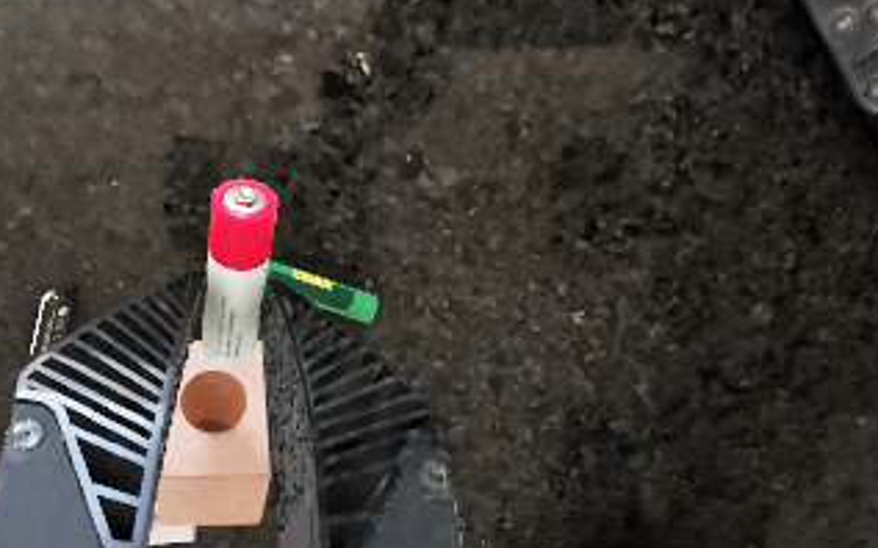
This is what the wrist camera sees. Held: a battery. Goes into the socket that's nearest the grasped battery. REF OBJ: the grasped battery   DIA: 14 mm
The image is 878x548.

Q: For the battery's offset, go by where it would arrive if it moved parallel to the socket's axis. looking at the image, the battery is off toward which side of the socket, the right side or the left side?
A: the right side

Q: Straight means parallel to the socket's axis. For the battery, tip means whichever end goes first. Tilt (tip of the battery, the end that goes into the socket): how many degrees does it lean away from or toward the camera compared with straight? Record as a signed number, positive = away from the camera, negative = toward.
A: -4°
